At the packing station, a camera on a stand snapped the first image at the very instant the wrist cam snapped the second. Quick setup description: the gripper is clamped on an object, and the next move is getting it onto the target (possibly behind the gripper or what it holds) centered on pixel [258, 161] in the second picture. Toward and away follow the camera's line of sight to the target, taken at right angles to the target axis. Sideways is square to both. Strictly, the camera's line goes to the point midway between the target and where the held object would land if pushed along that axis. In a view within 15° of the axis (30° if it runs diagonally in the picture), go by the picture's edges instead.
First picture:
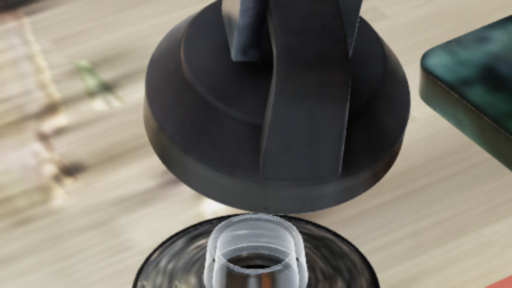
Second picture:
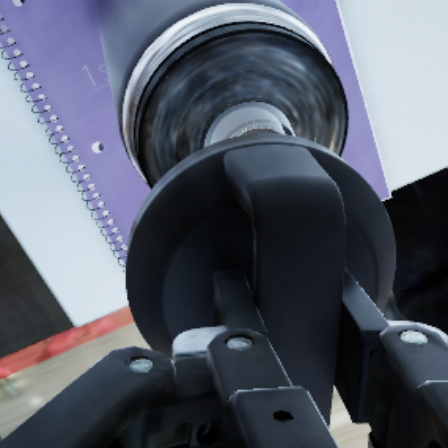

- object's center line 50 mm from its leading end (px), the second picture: (292, 341)
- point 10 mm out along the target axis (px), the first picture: (254, 216)
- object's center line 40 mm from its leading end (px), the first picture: (288, 14)
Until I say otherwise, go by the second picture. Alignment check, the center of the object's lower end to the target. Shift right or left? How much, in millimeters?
right, 15.4 mm
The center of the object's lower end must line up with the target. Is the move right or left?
right
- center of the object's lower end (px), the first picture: (274, 116)
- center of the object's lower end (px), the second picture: (254, 259)
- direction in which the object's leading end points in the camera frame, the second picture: [-0.05, -0.36, 0.93]
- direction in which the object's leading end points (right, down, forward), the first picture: [-0.09, 0.69, 0.72]
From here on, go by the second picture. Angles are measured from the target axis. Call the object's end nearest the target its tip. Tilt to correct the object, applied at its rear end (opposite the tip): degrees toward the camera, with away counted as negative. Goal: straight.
-11°
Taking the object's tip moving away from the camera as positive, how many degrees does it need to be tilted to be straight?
-11°
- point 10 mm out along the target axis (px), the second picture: (266, 174)
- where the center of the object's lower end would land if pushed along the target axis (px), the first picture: (274, 203)
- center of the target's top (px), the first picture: (255, 242)
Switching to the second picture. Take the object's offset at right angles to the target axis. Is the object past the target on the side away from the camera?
Yes
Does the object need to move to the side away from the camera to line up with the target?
No
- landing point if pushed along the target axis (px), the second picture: (230, 208)
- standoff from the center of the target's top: 32.8 mm
